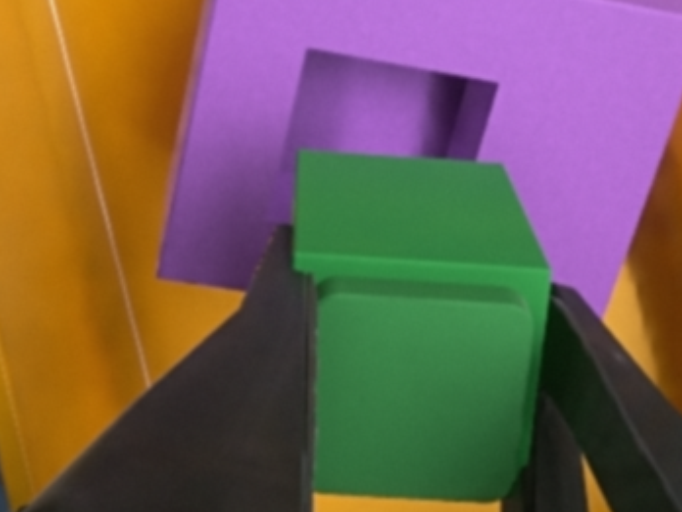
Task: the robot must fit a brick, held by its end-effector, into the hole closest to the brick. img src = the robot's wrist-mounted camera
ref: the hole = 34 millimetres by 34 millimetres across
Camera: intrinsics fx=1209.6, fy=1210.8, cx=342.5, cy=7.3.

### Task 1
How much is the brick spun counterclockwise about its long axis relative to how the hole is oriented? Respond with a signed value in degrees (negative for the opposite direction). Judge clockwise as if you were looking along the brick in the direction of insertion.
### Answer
8
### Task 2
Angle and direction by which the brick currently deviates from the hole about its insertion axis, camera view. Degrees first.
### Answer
8° counterclockwise
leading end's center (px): (391, 252)
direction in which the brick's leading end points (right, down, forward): [-0.03, -0.22, 0.98]
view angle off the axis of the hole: 29°
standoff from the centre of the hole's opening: 27 mm
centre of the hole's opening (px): (380, 152)
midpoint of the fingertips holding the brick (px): (409, 287)
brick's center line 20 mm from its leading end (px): (401, 312)
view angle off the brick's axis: 24°
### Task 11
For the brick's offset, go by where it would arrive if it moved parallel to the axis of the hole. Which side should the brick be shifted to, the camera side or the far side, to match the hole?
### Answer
The camera side, 3 mm.
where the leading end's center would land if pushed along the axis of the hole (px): (374, 168)
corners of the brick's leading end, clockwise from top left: (296, 148), (504, 162), (482, 352), (282, 340)
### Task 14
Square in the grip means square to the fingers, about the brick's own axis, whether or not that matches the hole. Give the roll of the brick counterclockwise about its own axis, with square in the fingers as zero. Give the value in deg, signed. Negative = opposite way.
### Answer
9
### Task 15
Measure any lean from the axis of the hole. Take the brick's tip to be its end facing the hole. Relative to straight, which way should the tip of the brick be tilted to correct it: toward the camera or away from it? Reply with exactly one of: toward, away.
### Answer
toward
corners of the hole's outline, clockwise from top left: (306, 47), (499, 82), (449, 250), (265, 220)
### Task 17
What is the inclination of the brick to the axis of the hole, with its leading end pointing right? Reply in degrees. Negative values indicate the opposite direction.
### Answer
1
